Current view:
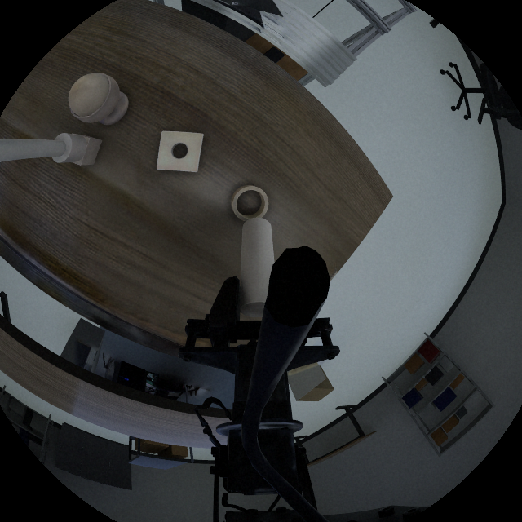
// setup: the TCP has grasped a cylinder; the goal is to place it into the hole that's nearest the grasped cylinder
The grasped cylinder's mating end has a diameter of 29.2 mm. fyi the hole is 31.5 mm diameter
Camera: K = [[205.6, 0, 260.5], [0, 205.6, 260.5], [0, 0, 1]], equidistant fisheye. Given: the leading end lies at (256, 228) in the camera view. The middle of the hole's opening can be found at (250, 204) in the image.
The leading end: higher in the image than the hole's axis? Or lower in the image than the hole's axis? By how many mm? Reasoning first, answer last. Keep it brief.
Leading end at (256, 228), hole at (250, 204)
Gap along the axis ≈ 26.7 mm
Pushed straight in, it lands at (251, 221)
Its miss has a component of 17.3 px down in the image
Scale that way ≈ 0.86 px/mm
Offset = 17.3 / 0.86 = 20.1 mm
Final answer: 20.1 mm lower
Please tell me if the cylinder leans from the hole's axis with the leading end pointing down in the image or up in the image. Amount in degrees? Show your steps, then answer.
Leading end at (256, 228)
50 mm back along its center line: (257, 268)
If it were straight, that would be at (271, 245)
The difference has a component of 24.0 px down in the image
At about 1.1 px/mm, that's 24.0 / 1.1 = 21.8 mm
Its back end leans asin(21.8 / 50) = 26° that way, so its leading end points up in the image
Final answer: 26° up
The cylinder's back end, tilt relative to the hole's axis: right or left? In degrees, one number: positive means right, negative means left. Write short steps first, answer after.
Leading end at (256, 228)
50 mm back along its center line: (257, 268)
If it were straight, that would be at (271, 245)
The difference has a component of 11.9 px left
At about 1.17 px/mm, that's 11.9 / 1.17 = 10.2 mm
Its back end leans asin(10.2 / 50) = 12° that way, so its leading end points right
Final answer: -12
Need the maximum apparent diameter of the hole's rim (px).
29
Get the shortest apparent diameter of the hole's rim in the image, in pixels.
28
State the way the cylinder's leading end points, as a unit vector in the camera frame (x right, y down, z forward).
[-0.02, -0.79, 0.62]
